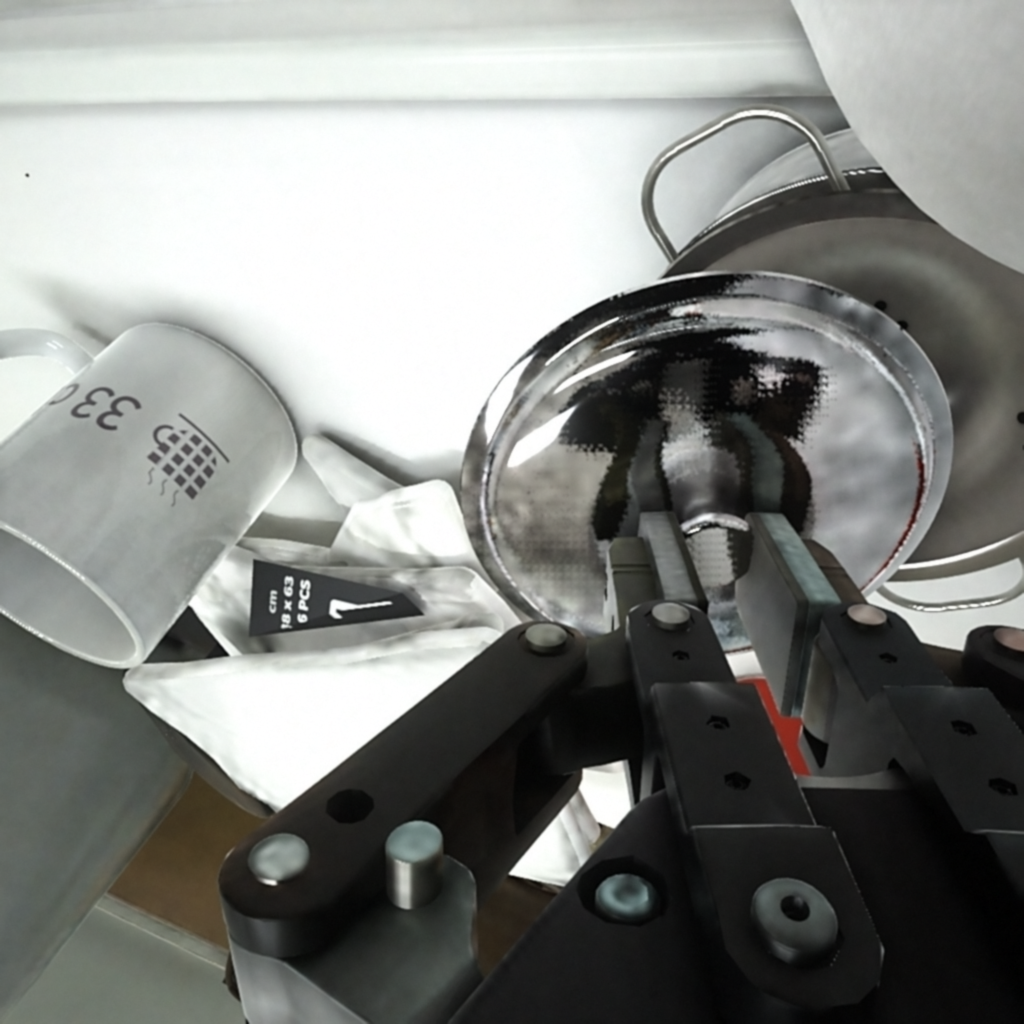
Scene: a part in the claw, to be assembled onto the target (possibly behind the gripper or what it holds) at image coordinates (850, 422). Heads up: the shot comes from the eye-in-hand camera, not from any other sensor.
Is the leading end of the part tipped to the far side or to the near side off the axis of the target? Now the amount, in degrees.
10° to the far side
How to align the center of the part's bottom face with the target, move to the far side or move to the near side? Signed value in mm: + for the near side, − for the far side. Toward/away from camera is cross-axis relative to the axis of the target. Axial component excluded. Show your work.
Leading end at [698, 497], target at [850, 422]
Gap along the axis ≈ 25.0 mm
Pushed straight on, it lands at [725, 419]
Its miss has a component of 24.3 px to the far side
Scale that way ≈ 3.6 px/mm
Offset = 24.3 / 3.6 = 6.8 mm
=> 6.8
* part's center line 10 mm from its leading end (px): [706, 528]
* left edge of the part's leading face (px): [460, 488]
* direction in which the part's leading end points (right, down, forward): [0.02, -0.63, 0.78]
